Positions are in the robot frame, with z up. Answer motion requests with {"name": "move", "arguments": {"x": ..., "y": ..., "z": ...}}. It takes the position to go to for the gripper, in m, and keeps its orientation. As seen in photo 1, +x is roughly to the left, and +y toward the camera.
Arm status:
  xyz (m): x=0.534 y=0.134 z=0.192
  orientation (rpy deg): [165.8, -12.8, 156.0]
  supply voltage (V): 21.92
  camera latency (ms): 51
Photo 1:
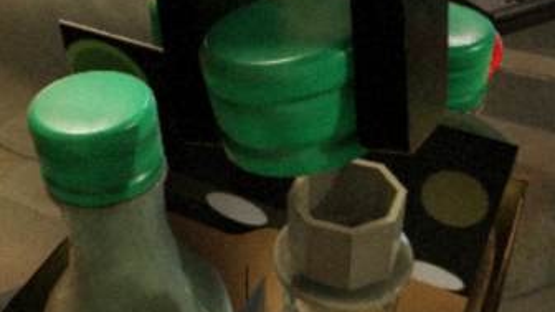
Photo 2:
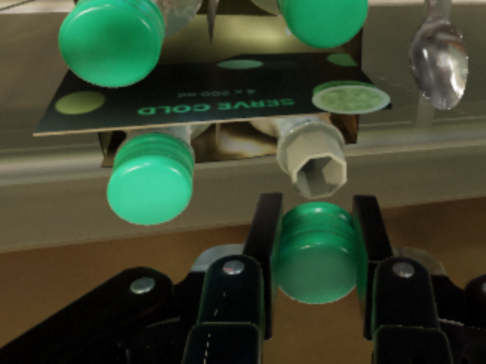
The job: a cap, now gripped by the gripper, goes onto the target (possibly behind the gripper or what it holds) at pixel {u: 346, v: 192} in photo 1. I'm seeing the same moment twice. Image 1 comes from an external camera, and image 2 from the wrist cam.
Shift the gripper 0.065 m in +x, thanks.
{"name": "move", "arguments": {"x": 0.599, "y": 0.134, "z": 0.192}}
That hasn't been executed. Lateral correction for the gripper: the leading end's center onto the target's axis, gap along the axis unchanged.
{"name": "move", "arguments": {"x": 0.527, "y": 0.129, "z": 0.192}}
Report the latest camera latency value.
51 ms
